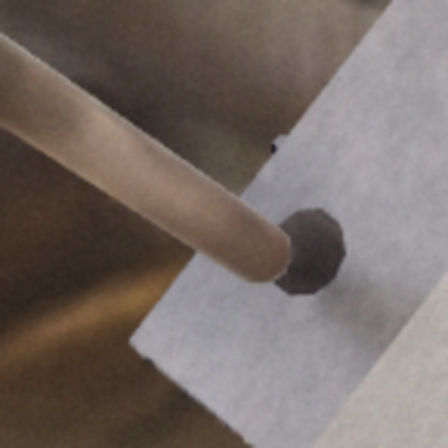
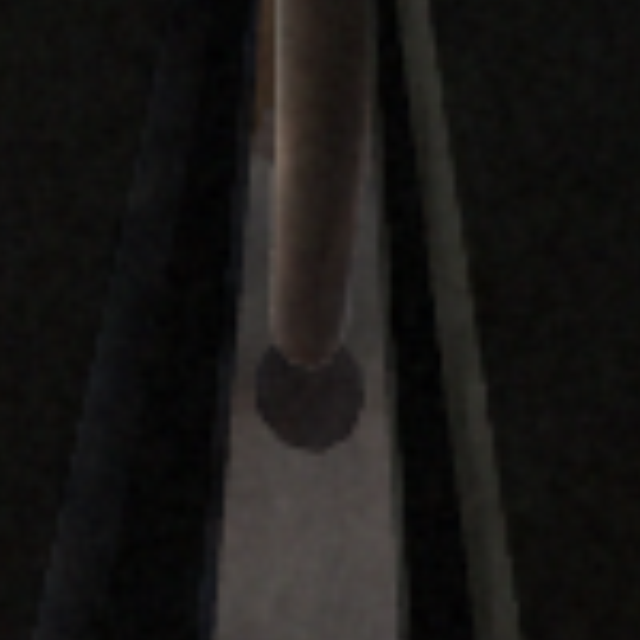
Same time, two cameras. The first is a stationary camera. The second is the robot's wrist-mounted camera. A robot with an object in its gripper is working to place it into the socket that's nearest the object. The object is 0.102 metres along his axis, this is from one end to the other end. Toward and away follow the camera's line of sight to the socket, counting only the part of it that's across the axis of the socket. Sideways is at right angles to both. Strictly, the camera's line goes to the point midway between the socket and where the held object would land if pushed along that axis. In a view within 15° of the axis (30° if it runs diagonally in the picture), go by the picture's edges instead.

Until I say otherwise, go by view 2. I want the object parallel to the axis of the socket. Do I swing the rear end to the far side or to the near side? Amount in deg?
1 degree to the near side

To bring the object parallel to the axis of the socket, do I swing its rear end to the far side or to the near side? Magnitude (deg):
1 degree to the near side

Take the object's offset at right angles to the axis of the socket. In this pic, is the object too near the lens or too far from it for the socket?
Too far
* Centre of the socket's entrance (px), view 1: (305, 252)
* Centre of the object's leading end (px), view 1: (275, 263)
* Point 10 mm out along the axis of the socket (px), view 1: (238, 205)
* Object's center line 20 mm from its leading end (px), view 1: (134, 171)
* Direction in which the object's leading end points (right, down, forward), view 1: [0.52, 0.37, 0.77]
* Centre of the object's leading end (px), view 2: (309, 341)
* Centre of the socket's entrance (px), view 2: (309, 390)
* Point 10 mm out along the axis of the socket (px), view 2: (306, 320)
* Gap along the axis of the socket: 2 mm
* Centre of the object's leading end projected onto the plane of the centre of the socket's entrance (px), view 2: (310, 358)
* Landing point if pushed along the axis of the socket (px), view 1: (292, 274)
